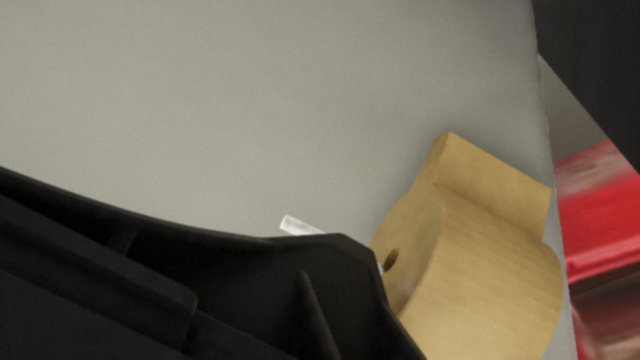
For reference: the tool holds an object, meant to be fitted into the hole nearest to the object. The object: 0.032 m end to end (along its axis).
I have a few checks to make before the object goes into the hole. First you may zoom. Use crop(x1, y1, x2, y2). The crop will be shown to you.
crop(260, 170, 450, 360)
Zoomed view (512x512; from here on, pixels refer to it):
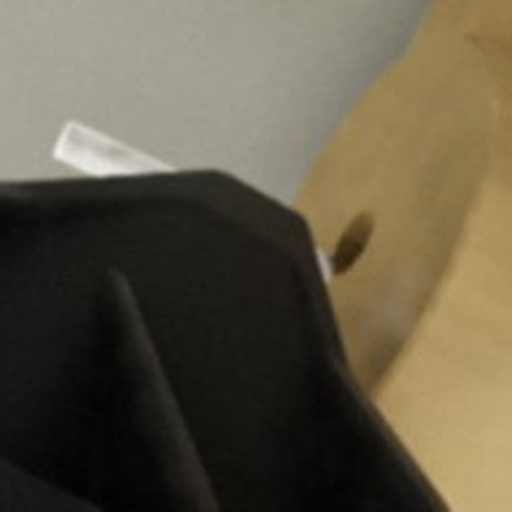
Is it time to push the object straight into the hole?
Not yet. Swing the object's rear end 2.6 degrees further from the camera, pivoting on its leading end. Shift the object 4.5 mm toward the top of the picture and 9.7 mm further from the camera. Then slide it straight in.
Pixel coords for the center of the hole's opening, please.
(352, 242)
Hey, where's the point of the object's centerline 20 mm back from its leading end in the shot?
(161, 188)
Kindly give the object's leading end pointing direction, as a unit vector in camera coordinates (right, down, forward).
[0.85, 0.47, 0.23]
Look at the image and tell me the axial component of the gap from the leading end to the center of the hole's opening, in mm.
4.9 mm
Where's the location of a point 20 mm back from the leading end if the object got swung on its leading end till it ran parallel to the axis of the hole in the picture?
(158, 190)
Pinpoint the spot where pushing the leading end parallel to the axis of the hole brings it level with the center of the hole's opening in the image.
(363, 293)
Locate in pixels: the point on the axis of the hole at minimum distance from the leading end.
(315, 222)
